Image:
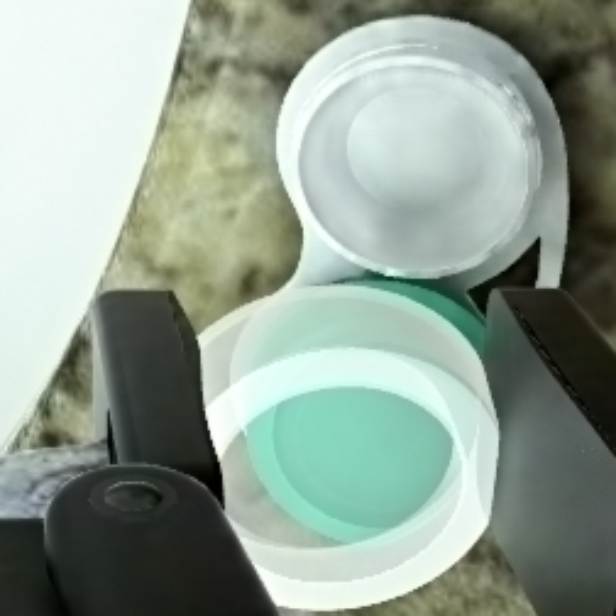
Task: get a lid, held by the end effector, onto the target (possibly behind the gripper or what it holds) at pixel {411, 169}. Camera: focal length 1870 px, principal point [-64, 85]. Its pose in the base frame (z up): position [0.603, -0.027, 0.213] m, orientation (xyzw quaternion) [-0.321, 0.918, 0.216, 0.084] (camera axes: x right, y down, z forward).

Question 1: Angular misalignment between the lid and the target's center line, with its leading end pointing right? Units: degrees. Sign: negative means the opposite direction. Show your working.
Leading end at [320, 426]
10 mm back along its center line: [339, 495]
If it were straight, that would be at [307, 483]
The difference has a component of 33.6 px right
At about 11.61 px/mm, that's 33.6 / 11.61 = 2.9 mm
Its rear end leans asin(2.9 / 10) = 17° that way, so its leading end points left
So: -17

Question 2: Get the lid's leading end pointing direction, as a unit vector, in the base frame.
[0.29, 0.07, -0.95]

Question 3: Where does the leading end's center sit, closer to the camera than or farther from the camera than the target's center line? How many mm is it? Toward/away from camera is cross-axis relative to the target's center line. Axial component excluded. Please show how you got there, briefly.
Leading end at [320, 426], target at [411, 169]
Gap along the axis ≈ 42.3 mm
Pushed straight on, it lands at [360, 237]
Its miss has a component of 76.4 px farther from the camera
Scale that way ≈ 8.12 px/mm
Offset = 76.4 / 8.12 = 9.4 mm
So: 9.4 mm farther

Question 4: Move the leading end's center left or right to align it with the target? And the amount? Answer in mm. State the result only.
4.1 mm right

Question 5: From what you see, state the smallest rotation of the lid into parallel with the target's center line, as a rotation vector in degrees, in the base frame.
[-4, 17, 0]

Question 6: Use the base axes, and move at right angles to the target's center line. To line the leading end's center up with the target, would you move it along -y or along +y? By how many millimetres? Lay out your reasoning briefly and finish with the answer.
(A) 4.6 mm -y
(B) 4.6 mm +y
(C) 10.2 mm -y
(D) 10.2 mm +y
Move right ≈ 4.1 mm, along [-0.86, -0.51, 0.00]
Move farther from the camera ≈ -9.4 mm, along [-0.51, 0.86, 0.00]
y: 4.1 × -0.51 + -9.4 × 0.86 = -10.2 mm
So: C

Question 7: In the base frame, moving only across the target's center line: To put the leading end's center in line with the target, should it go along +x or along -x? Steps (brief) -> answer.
Move right ≈ 4.1 mm, along [-0.86, -0.51, 0.00]
Move farther from the camera ≈ -9.4 mm, along [-0.51, 0.86, 0.00]
x: 4.1 × -0.86 + -9.4 × -0.51 = 1.3 mm
So: +x

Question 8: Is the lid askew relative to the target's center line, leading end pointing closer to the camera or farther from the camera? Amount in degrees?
5° closer

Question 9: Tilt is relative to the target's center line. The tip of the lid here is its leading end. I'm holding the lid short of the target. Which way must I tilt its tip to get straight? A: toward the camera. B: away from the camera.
B

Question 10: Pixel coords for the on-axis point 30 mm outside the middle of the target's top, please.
[391, 288]

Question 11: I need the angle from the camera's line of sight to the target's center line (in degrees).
23

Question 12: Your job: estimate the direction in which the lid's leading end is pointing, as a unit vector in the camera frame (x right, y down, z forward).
[0.01, -0.46, 0.89]

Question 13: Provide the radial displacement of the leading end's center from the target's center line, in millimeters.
10.2
